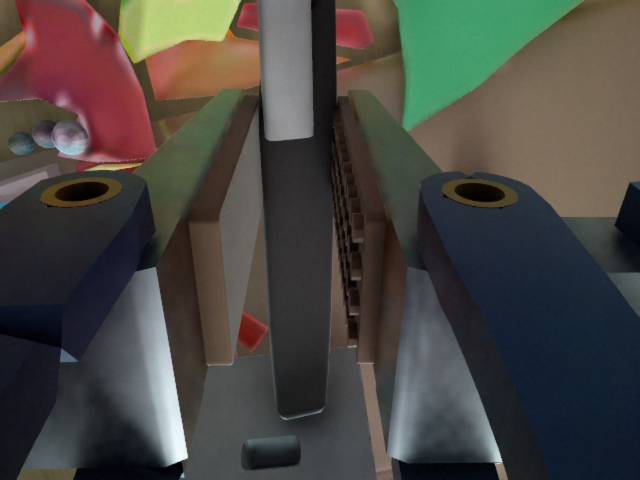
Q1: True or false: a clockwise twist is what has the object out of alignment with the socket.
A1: False

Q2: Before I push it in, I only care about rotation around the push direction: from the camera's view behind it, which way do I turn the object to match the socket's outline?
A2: Clockwise

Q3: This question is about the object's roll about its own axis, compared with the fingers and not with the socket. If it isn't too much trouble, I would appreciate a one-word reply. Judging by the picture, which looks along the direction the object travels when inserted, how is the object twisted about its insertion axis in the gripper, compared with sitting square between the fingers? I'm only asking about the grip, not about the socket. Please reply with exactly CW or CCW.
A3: CCW

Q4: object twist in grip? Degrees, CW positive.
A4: -13°

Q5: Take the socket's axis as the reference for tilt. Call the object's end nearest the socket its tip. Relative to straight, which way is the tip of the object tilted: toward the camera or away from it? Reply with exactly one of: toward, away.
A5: away

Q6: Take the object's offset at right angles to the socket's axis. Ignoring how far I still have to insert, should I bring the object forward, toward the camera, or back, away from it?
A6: I should bring it forward.

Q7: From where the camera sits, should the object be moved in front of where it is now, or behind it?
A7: in front

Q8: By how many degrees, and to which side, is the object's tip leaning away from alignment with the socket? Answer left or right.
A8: 5 degrees, left

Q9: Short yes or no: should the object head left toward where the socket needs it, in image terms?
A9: Yes

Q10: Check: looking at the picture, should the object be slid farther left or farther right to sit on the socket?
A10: Farther left
